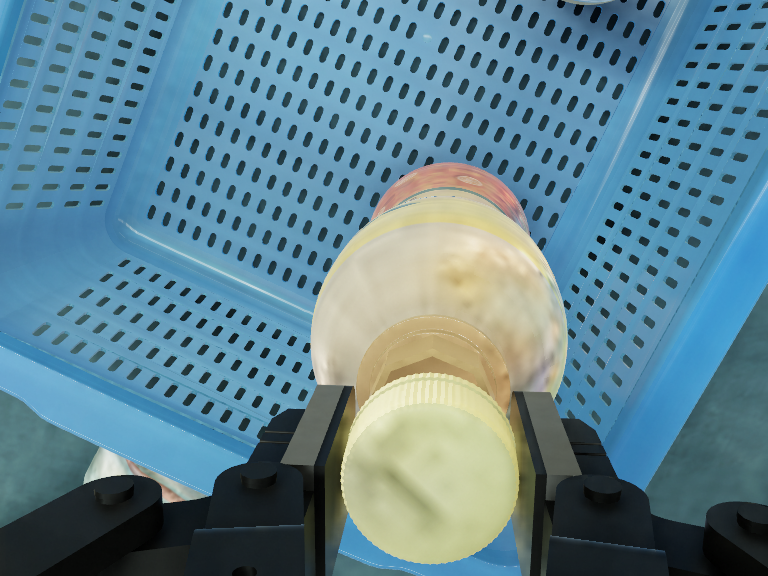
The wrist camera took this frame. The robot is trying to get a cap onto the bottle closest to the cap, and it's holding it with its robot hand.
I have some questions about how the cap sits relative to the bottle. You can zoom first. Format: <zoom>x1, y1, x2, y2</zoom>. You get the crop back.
<zoom>290, 290, 570, 570</zoom>
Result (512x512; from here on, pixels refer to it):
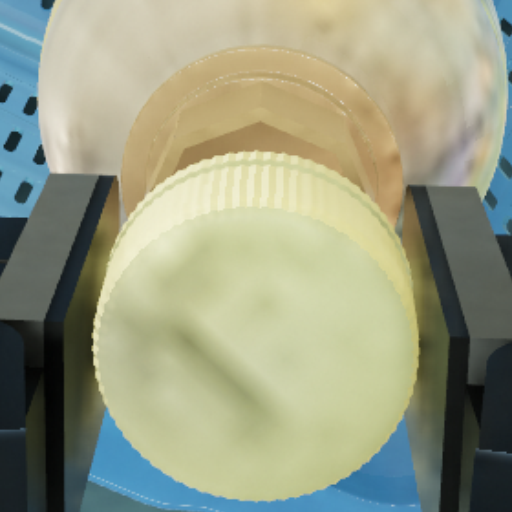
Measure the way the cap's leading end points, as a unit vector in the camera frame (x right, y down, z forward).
[0.07, -0.20, 0.98]
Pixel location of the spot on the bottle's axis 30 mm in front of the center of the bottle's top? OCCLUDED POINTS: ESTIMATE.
[249, 349]
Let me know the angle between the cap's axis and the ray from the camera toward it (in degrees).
23 degrees
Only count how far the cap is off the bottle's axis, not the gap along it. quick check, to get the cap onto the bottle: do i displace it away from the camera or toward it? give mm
toward the camera, 4 mm
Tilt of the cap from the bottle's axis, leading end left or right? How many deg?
Left, 1 degree
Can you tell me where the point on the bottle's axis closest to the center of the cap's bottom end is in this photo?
[254, 260]
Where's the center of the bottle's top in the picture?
[257, 223]
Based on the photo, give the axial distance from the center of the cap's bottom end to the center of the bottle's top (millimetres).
10 mm
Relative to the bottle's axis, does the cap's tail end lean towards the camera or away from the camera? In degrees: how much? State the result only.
Towards, 1 degree
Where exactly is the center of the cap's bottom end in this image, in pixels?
[257, 297]
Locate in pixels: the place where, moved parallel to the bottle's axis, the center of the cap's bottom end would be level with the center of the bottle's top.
[260, 257]
